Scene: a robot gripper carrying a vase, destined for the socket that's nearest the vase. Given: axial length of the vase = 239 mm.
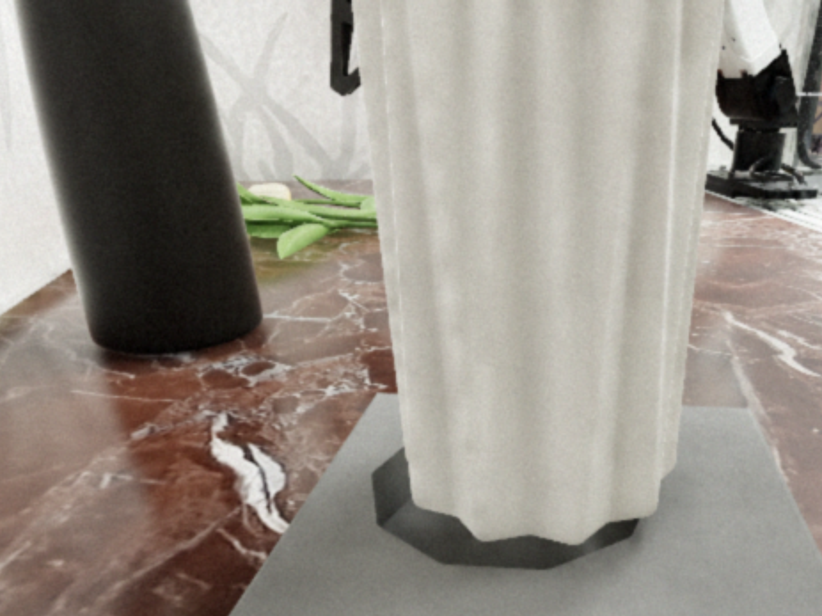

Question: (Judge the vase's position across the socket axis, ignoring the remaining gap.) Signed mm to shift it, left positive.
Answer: 9 mm
